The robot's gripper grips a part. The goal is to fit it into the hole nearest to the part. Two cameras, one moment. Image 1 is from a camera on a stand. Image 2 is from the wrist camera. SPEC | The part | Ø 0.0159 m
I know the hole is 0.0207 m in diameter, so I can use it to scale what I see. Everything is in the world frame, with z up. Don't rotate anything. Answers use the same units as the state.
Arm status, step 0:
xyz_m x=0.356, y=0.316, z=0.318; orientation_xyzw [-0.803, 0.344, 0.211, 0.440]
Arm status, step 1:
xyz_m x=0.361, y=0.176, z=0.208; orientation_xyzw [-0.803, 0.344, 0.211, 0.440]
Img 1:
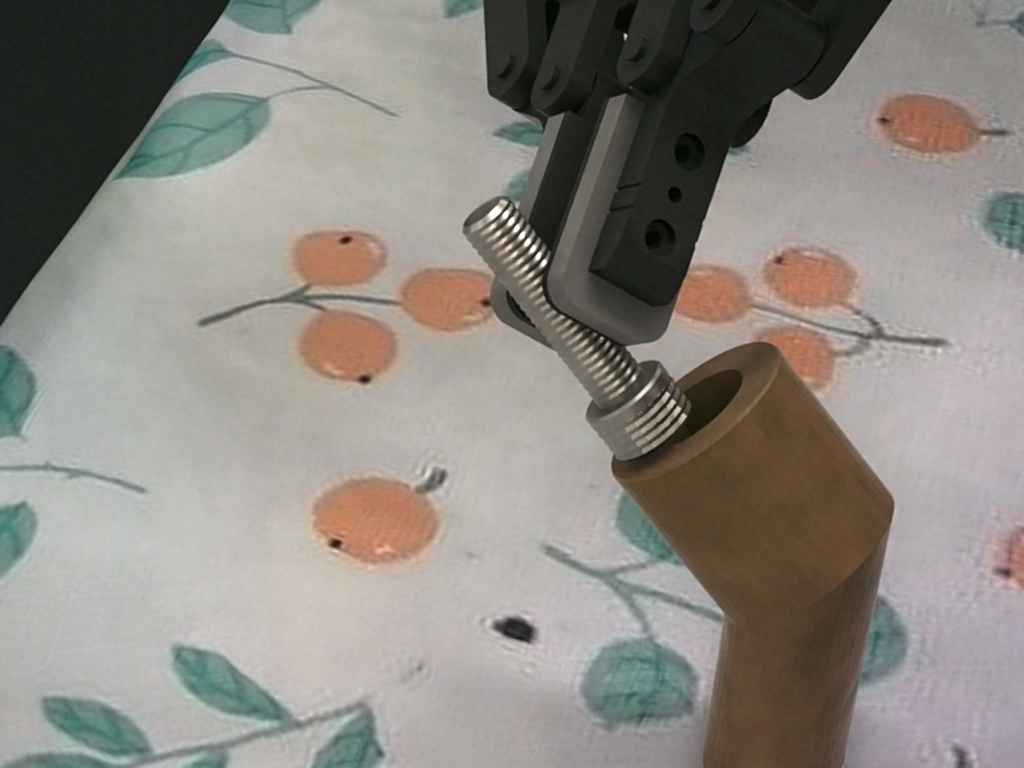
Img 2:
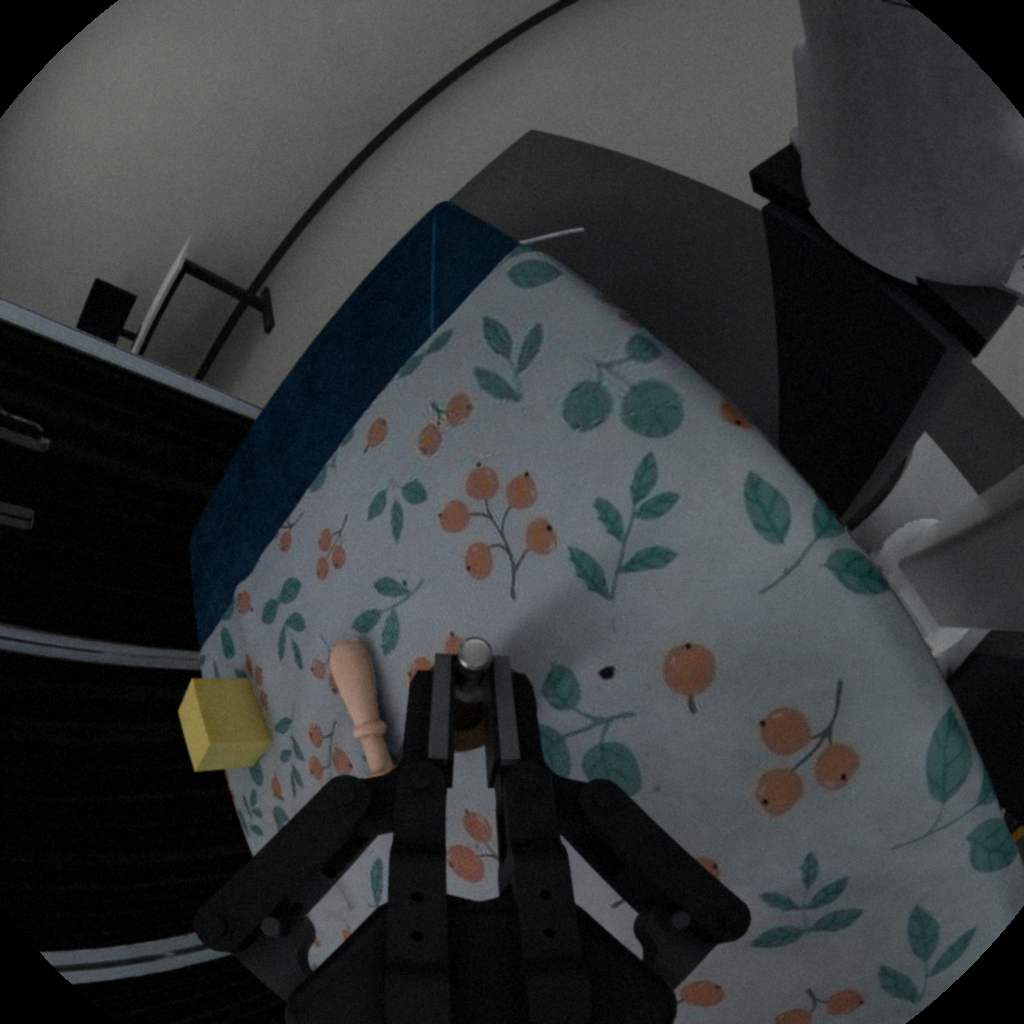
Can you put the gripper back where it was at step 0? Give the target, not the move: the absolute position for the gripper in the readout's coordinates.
x=0.356, y=0.316, z=0.318
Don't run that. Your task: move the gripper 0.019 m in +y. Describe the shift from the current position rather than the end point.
x=0.000, y=0.019, z=0.000
